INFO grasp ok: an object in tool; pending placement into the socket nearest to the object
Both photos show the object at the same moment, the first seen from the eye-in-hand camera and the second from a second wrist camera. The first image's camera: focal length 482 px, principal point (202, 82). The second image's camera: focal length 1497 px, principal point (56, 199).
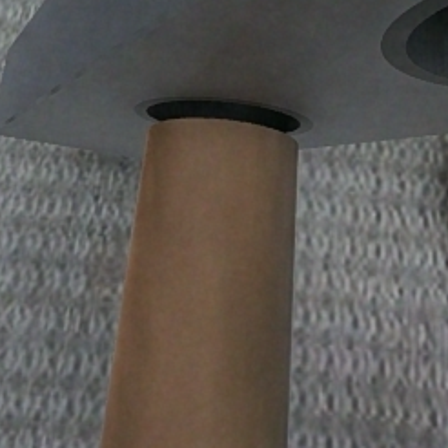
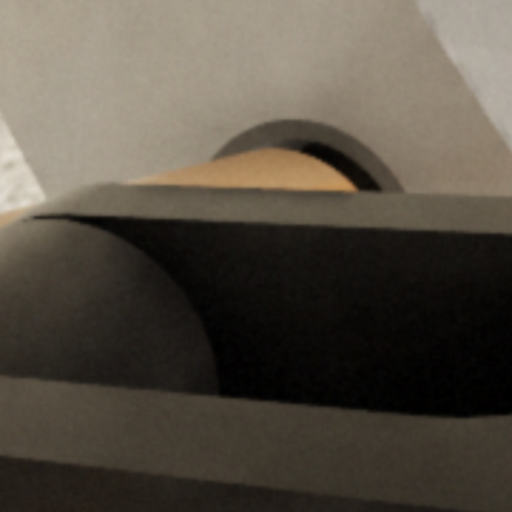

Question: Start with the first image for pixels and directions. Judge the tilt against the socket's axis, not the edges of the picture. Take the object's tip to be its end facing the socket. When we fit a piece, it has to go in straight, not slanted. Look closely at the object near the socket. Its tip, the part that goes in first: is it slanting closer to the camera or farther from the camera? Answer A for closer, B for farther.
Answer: B
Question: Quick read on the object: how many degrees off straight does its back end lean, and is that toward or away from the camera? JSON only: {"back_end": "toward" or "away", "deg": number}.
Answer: {"back_end": "toward", "deg": 4}
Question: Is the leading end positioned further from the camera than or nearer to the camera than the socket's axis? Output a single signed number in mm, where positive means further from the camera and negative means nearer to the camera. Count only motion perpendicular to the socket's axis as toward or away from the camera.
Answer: 0
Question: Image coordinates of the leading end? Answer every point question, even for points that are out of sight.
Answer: (222, 139)
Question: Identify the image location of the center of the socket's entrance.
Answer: (222, 120)
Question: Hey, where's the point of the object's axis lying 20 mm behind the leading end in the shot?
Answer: (211, 254)
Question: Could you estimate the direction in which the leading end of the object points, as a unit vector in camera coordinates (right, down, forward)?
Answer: [0.10, -0.93, 0.34]
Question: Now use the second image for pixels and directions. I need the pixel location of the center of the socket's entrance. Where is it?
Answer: (297, 260)
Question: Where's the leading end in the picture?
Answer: (280, 267)
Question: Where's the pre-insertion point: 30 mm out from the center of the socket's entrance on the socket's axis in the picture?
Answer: (140, 306)
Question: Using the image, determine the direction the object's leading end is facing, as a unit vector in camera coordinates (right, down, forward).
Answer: [0.60, -0.15, 0.78]
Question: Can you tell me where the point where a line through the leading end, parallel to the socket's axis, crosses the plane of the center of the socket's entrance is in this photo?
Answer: (297, 262)
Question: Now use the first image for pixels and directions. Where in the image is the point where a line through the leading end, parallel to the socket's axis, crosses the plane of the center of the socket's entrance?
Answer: (223, 120)
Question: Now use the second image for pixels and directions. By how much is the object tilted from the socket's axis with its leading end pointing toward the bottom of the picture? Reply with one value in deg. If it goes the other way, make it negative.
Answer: -2
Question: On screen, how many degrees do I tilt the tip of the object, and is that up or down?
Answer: 2°, down
